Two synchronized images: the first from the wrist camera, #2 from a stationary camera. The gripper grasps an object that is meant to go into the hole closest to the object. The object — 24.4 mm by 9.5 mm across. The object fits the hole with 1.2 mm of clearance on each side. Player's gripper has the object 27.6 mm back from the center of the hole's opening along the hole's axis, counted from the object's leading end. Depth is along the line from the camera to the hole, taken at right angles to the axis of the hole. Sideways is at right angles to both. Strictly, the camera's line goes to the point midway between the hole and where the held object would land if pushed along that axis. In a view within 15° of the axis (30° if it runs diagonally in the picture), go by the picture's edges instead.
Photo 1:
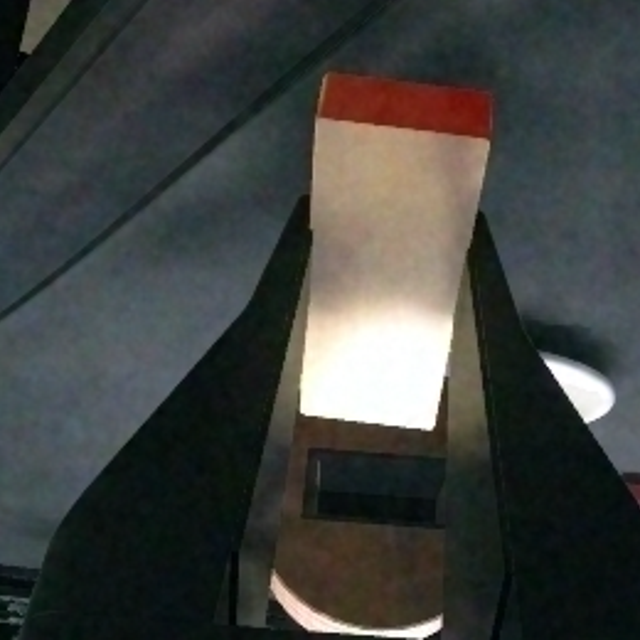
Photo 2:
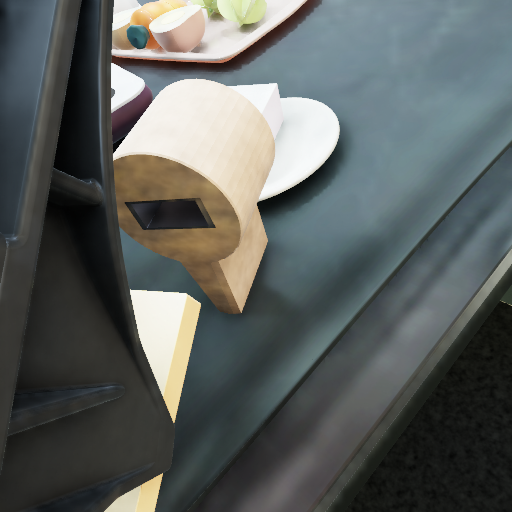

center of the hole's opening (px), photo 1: [384, 488]
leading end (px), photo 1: [369, 400]
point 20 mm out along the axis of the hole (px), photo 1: [389, 467]
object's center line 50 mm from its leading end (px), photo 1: [391, 221]
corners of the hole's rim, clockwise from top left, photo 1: [319, 453], [452, 463], [449, 524], [313, 514]
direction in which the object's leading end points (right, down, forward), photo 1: [-0.10, 0.68, 0.72]
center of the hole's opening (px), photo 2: [169, 214]
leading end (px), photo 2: [162, 295]
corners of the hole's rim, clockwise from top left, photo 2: [130, 204], [195, 200], [209, 225], [146, 227]
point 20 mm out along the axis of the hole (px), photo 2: [145, 257]
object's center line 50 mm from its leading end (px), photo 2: [120, 460]
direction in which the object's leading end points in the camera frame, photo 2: [0.17, -0.92, 0.35]
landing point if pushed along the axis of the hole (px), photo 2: [193, 234]
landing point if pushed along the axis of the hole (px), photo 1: [363, 435]
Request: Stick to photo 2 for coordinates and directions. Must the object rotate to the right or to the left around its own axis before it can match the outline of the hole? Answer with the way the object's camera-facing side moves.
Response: left
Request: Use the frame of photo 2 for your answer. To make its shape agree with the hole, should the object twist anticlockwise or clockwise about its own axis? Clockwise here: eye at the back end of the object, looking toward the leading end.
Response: anticlockwise
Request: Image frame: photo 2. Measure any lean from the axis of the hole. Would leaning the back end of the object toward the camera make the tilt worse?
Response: No
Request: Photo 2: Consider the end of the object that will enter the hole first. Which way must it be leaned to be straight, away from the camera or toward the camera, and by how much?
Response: Away from the camera, 14°
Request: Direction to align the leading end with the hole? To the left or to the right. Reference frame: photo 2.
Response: left
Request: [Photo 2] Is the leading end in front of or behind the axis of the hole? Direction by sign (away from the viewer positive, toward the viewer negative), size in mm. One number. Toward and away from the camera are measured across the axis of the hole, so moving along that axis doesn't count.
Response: 3.9
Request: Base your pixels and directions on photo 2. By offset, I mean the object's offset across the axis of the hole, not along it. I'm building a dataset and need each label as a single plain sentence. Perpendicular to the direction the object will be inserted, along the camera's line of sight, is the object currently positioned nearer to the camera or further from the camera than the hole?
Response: It is positioned further from the camera.
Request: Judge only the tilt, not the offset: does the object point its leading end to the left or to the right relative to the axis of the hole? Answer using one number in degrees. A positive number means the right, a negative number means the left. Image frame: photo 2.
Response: -12
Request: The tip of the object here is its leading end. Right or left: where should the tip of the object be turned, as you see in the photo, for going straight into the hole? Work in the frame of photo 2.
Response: right
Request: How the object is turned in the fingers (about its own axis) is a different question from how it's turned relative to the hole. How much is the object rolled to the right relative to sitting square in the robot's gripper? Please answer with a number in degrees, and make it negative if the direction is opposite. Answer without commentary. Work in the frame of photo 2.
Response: 2
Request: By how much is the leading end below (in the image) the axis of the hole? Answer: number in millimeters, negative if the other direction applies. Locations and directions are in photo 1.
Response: -10.5
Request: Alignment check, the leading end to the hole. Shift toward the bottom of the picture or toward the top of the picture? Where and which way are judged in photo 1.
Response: down
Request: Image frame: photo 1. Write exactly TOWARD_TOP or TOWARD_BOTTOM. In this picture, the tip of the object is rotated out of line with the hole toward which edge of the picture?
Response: TOWARD_BOTTOM
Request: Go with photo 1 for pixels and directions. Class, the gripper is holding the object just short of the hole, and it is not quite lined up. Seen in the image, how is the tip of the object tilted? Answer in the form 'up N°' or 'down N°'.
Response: down 18°
